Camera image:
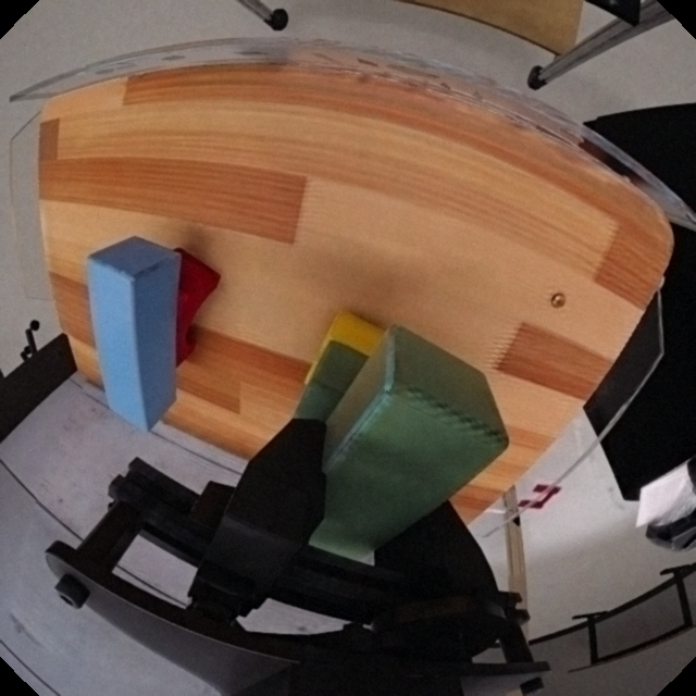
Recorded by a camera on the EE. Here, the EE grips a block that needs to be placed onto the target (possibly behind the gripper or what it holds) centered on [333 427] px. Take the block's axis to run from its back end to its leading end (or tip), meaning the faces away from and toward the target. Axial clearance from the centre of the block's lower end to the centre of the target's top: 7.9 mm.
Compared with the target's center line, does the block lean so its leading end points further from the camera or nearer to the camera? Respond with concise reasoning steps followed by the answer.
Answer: Leading end at [360, 449]
20 mm back along its center line: [354, 498]
If it were straight, that would be at [348, 501]
The difference has a component of 3.2 px nearer to the camera
At about 1.78 px/mm, that's 3.2 / 1.78 = 1.8 mm
Its back end leans asin(1.8 / 20) = 5° that way, so its leading end points further from the camera
Final answer: Further
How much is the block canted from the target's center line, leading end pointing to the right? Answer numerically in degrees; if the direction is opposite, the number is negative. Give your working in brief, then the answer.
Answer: Leading end at [360, 449]
20 mm back along its center line: [354, 498]
If it were straight, that would be at [348, 501]
The difference has a component of 4.1 px to the right
At about 3.56 px/mm, that's 4.1 / 3.56 = 1.2 mm
Its back end leans asin(1.2 / 20) = 3° that way, so its leading end points to the left
Final answer: -3
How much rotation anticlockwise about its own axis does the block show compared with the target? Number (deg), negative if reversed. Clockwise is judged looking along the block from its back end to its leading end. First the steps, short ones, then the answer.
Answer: Across its leading end, its midline runs from [319, 430] to [399, 466]
Matched to the target, that would run from [317, 434] to [402, 463]
So it's rolled about 8° clockwise
Final answer: -8
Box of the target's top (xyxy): [285, 380, 390, 464]
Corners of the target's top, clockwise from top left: [303, 380], [390, 415], [357, 464], [285, 435]
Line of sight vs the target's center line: 48°
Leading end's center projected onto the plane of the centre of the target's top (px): [364, 432]
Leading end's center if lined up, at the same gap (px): [327, 443]
